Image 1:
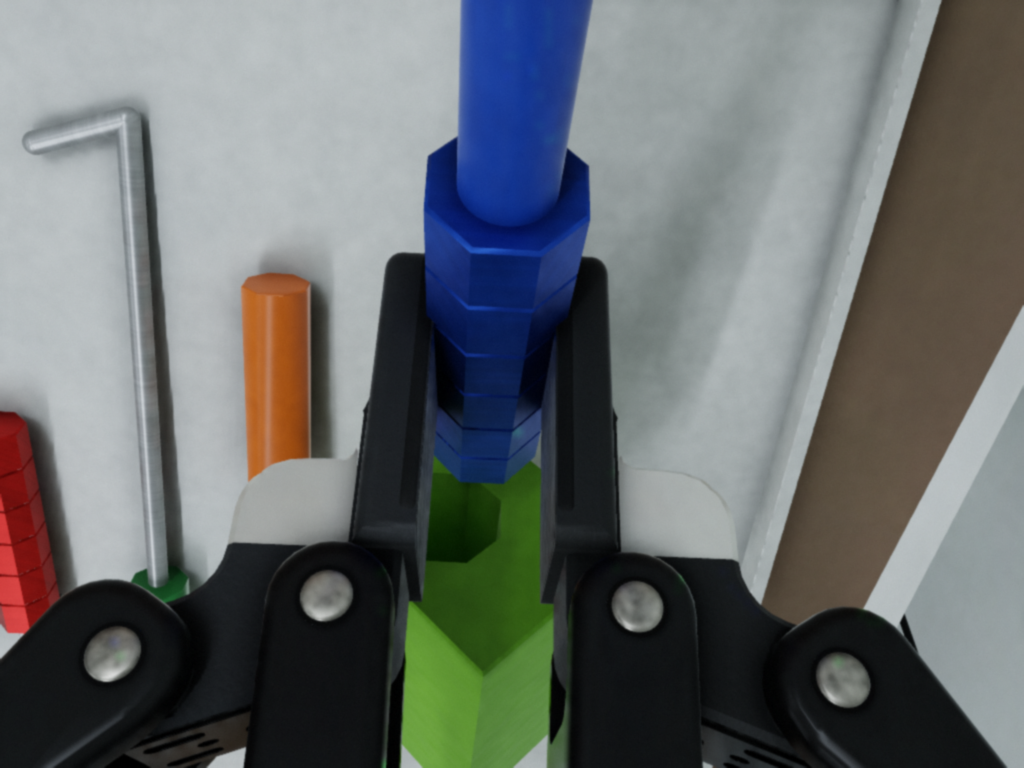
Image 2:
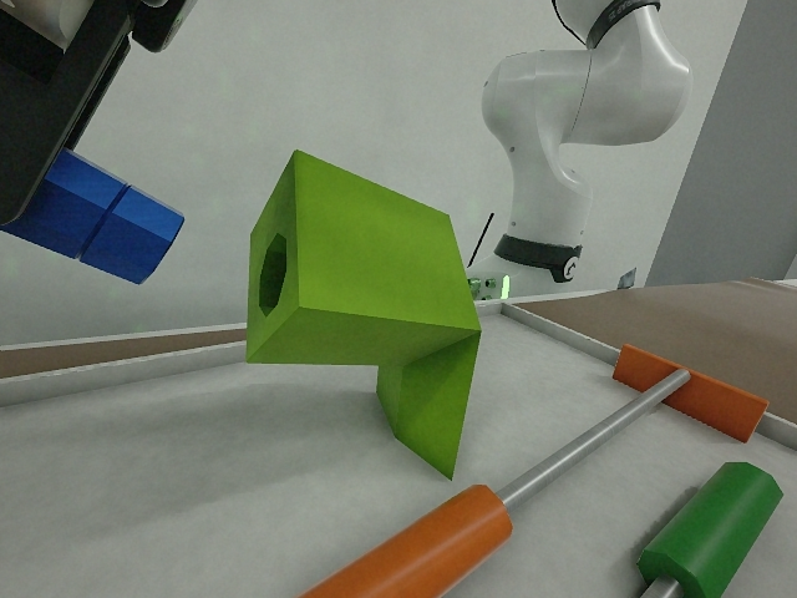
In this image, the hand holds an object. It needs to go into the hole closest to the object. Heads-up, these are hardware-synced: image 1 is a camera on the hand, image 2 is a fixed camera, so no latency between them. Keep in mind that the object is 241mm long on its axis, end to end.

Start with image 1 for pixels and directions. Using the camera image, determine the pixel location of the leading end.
[483, 435]
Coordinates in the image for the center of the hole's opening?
[445, 515]
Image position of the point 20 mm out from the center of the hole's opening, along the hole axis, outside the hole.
[451, 436]
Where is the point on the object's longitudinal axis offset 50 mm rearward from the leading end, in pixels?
[502, 245]
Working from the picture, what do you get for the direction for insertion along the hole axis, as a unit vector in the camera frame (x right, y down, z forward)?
[-0.09, 0.72, 0.69]
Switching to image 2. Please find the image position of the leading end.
[163, 248]
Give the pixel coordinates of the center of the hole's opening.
[271, 274]
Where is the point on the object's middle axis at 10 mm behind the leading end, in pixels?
[104, 220]
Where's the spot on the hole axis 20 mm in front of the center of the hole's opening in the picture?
[167, 255]
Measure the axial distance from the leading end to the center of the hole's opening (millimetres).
21 mm
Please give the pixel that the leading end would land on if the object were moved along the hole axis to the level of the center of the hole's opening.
[267, 268]
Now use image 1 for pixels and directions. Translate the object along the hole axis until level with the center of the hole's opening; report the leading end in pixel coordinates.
[475, 517]
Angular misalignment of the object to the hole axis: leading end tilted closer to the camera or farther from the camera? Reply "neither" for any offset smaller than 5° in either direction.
Farther
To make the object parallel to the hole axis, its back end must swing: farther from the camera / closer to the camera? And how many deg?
Farther, 18.9°
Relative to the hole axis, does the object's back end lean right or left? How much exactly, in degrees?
Left, 0.5°
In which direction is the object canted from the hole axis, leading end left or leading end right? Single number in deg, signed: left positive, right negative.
-0.5
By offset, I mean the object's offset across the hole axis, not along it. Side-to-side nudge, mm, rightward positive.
-5 mm
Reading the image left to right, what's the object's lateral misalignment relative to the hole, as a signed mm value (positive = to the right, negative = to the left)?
+5 mm
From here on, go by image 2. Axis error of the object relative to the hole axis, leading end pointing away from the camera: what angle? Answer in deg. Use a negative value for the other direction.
5.4
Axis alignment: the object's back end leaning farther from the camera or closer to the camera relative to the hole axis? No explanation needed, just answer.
Closer
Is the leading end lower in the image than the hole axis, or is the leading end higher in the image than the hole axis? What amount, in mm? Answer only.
Higher, 1 mm
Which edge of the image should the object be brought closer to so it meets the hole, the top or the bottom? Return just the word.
bottom
